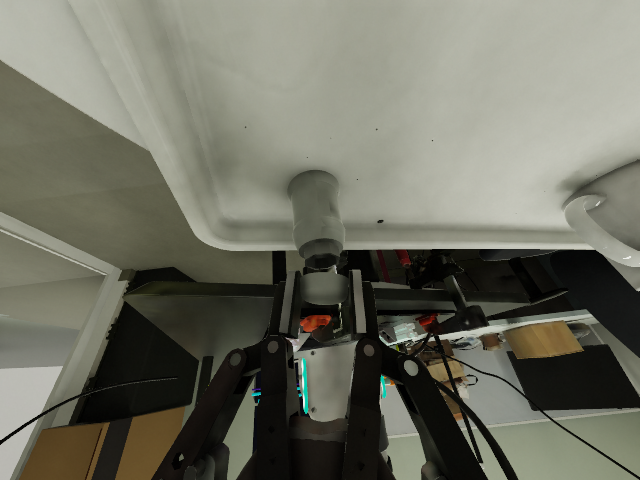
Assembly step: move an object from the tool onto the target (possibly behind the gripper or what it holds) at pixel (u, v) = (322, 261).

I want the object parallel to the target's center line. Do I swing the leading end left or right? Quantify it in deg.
Left, 8°
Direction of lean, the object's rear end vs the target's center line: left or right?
Left
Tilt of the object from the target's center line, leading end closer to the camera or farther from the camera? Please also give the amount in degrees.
Closer, 3°
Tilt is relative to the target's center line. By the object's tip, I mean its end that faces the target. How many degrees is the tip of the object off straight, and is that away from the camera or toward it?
3°, toward the camera
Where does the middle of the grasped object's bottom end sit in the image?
(324, 280)
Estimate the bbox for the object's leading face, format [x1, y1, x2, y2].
[299, 272, 349, 287]
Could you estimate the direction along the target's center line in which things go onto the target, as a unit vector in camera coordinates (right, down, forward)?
[-0.10, -0.84, 0.54]
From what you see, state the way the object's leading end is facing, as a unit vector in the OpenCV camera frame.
[0.03, -0.87, 0.48]
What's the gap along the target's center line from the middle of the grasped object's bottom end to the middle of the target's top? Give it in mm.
14.3 mm
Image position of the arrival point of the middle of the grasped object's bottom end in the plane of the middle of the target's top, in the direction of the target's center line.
(322, 260)
